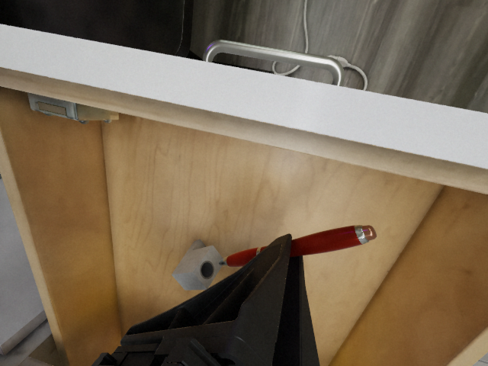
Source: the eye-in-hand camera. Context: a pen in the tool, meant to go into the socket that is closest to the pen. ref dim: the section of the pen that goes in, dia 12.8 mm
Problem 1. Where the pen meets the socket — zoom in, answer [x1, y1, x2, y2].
[160, 230, 260, 330]
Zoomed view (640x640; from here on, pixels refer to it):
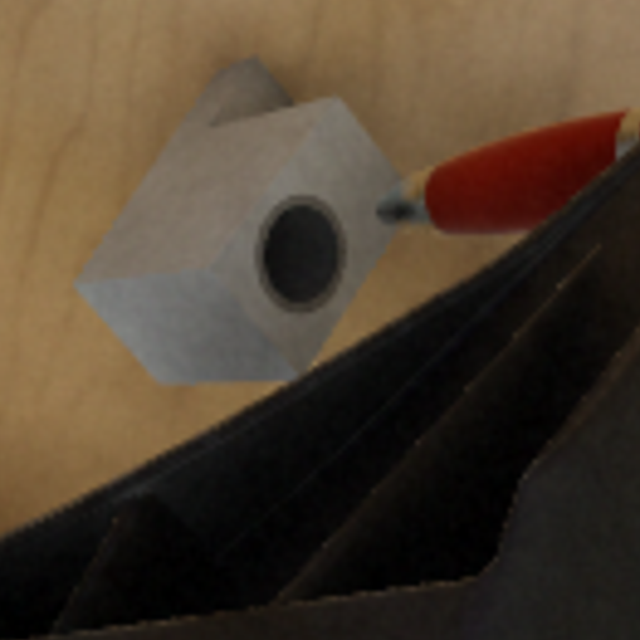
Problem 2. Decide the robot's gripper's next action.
Move the pen 4.2 mm toward the bottom of the picture and 9.1 mm nearer to the camera. Then push it straight in.
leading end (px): (385, 211)
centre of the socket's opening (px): (302, 253)
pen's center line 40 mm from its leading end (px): (573, 173)
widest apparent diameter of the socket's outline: 98 px
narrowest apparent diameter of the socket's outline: 74 px
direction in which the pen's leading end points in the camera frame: [-0.71, 0.38, 0.59]
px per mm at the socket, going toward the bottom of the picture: 7.2
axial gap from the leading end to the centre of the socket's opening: 9.2 mm
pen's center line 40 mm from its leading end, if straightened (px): (574, 182)
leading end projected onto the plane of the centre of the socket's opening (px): (348, 216)
